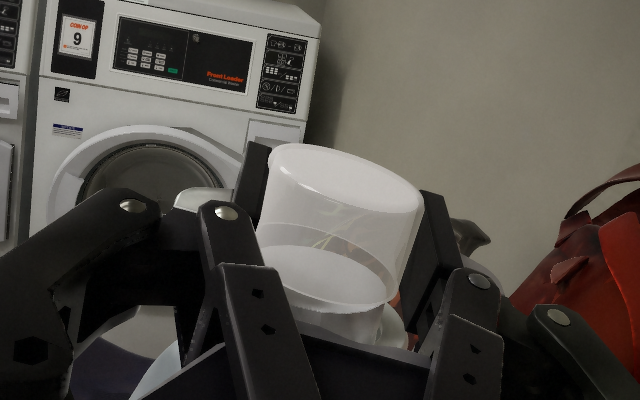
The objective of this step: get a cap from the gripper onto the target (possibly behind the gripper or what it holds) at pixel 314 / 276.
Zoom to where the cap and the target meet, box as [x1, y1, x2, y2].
[200, 120, 480, 400]
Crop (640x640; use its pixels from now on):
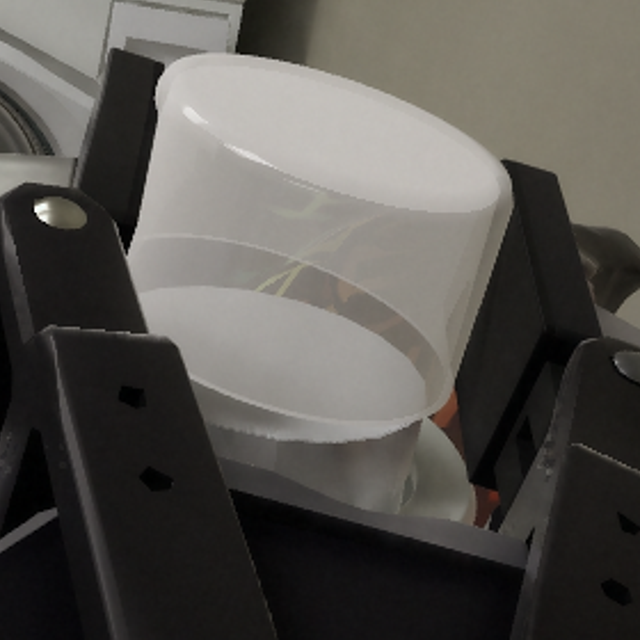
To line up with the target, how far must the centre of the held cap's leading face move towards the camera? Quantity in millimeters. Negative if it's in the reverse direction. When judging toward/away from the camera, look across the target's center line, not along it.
4
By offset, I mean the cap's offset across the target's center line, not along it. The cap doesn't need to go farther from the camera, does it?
No, it doesn't.
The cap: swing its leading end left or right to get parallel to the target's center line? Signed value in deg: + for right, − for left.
6
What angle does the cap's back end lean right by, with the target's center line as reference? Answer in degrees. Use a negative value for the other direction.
6
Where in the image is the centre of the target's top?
[261, 356]
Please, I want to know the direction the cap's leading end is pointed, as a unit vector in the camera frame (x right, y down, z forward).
[-0.30, 0.90, 0.32]
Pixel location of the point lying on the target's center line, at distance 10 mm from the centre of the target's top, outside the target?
[278, 280]
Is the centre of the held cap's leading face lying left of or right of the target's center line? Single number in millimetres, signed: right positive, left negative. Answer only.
0
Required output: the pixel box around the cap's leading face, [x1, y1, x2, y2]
[88, 236, 453, 426]
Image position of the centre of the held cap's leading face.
[273, 322]
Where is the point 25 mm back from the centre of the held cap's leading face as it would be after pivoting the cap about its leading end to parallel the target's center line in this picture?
[316, 127]
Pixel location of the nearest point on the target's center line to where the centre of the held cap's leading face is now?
[266, 334]
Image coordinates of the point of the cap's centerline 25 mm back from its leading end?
[338, 134]
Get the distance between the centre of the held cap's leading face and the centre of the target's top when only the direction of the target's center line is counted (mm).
3 mm
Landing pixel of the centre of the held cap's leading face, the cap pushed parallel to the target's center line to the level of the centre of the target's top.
[268, 344]
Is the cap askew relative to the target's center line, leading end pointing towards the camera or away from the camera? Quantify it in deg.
0 degrees
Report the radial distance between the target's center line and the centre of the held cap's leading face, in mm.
4 mm
